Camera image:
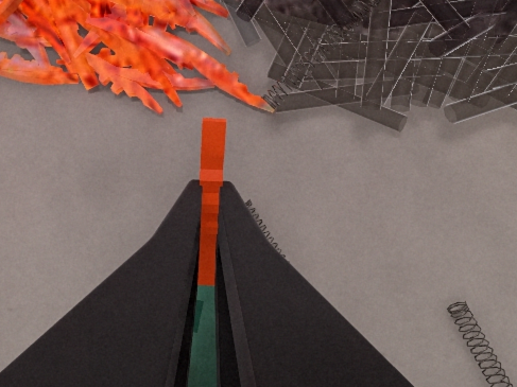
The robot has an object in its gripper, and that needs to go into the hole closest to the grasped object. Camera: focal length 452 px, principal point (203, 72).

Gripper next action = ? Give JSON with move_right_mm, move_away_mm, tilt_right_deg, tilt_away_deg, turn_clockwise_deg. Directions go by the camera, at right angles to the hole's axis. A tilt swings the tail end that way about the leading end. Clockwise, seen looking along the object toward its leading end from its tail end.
{"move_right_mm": -3.8, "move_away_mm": 3.8, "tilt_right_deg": 5, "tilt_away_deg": 7, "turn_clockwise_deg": 8}
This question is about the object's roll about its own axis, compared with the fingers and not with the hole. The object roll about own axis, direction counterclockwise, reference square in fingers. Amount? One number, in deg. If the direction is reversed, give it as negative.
1
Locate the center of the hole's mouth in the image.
(186, 313)
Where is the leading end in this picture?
(205, 282)
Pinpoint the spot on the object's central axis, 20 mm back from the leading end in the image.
(208, 221)
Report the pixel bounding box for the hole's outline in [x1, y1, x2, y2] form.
[167, 294, 203, 333]
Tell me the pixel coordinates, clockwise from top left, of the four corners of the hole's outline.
(175, 294), (203, 301), (197, 333), (167, 325)
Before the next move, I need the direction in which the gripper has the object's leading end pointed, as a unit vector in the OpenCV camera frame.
[-0.04, 0.93, 0.37]
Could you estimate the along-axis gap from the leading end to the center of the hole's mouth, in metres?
0.0143
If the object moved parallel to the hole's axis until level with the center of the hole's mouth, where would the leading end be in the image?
(198, 326)
